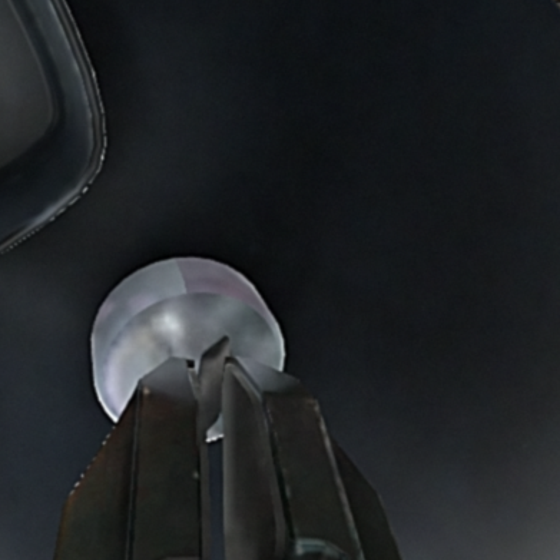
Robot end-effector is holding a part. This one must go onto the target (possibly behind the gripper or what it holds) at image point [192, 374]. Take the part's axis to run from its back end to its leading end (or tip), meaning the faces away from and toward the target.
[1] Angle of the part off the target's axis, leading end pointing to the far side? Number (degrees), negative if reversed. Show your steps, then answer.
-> Leading end at [211, 383]
10 mm back along its center line: [216, 399]
If it were straight, that would be at [223, 417]
The difference has a component of 16.7 px to the near side
At about 4.69 px/mm, that's 16.7 / 4.69 = 3.6 mm
Its back end leans asin(3.6 / 10) = 21° that way, so its leading end points to the far side
Answer: 21

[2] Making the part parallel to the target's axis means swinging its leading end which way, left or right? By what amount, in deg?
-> Left, 1 degree

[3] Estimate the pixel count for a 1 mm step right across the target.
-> 5.4

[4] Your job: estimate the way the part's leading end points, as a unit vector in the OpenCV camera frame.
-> [0.02, -0.13, 0.99]

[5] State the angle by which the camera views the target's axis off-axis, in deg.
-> 35 degrees

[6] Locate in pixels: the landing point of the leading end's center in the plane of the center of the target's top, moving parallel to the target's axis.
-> [206, 370]

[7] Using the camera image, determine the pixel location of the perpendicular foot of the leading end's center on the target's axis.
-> [197, 387]
